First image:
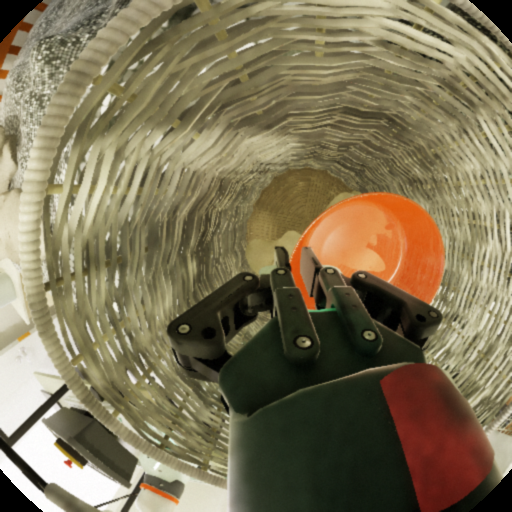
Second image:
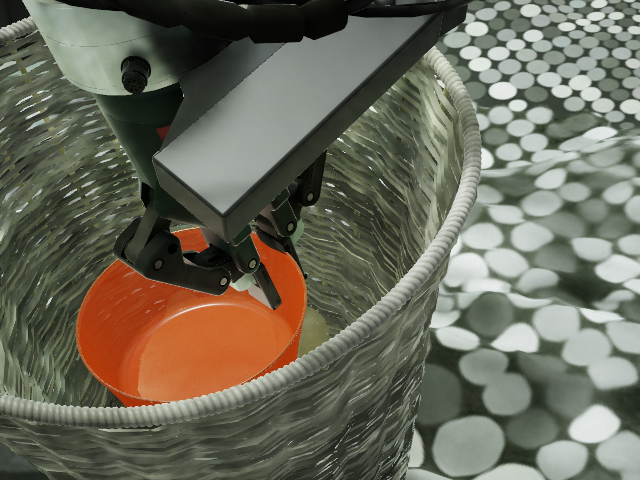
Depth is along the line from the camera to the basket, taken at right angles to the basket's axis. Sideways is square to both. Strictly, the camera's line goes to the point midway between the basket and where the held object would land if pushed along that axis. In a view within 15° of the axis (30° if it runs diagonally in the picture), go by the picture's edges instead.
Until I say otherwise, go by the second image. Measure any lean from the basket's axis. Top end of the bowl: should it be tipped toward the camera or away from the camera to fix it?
toward
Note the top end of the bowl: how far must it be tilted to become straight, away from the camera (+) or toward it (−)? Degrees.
-2°
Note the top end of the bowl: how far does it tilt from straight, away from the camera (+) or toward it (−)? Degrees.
2°
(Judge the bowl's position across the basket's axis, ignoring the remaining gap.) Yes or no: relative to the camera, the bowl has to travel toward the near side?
No
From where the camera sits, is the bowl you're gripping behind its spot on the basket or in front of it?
In front
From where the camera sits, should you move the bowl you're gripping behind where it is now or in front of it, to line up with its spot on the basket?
Behind
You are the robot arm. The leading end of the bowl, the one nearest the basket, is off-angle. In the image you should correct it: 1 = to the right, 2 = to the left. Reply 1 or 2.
2
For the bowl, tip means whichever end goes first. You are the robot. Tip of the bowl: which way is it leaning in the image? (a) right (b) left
a
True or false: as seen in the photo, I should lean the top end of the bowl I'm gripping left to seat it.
False
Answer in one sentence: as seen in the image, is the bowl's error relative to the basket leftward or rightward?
Its error is leftward.
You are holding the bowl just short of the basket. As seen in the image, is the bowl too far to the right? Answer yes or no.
No
